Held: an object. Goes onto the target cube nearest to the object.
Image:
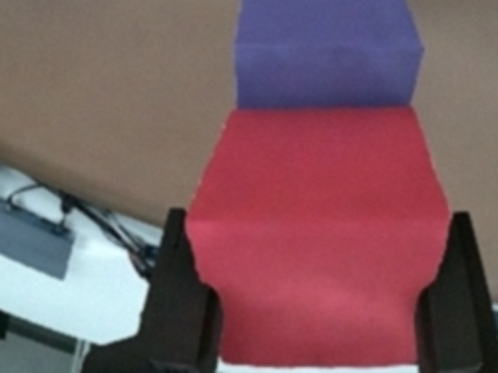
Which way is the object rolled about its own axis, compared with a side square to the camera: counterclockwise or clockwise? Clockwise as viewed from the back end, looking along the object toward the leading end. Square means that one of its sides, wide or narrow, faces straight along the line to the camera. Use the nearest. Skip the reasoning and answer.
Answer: counterclockwise
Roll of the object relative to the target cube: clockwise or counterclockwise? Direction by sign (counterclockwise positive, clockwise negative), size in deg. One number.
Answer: 5
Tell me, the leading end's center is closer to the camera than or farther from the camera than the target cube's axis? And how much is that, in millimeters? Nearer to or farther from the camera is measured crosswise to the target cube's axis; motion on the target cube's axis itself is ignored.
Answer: farther, 21.5 mm
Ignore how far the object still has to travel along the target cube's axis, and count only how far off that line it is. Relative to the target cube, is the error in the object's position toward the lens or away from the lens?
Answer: Away from the lens
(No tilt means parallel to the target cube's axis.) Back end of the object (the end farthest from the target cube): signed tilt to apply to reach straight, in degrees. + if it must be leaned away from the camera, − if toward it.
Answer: 17°
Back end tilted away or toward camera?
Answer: toward
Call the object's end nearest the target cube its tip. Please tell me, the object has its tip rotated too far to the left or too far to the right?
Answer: Too far to the right.
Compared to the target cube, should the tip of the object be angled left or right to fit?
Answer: Left.
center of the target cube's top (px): (322, 117)
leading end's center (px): (322, 180)
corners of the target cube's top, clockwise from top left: (231, 40), (426, 48), (390, 173), (239, 170)
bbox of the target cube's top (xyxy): [231, 40, 426, 173]
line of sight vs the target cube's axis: 45 degrees
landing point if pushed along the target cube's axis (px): (321, 158)
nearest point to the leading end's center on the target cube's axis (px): (324, 139)
